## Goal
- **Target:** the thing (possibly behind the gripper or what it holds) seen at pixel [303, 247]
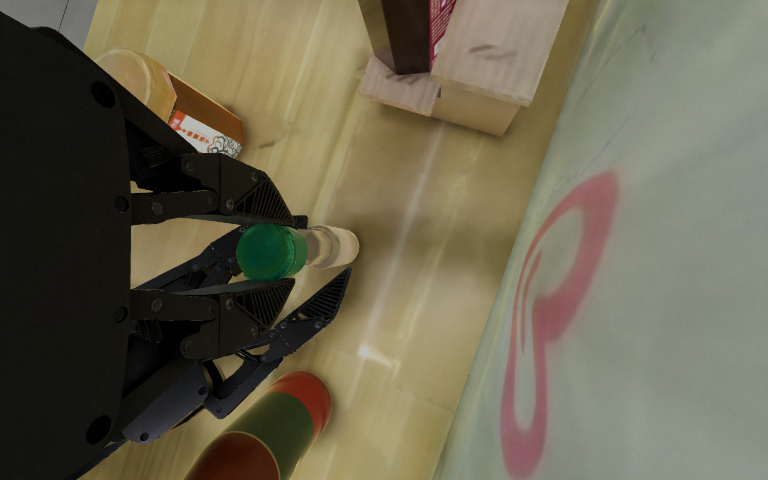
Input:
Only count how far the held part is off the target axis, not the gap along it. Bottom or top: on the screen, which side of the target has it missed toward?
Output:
bottom
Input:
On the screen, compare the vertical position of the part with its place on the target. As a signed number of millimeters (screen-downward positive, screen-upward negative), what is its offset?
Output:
+3.2 mm
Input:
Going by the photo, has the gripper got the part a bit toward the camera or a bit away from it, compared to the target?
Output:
A bit away from the camera, 2.3 mm.
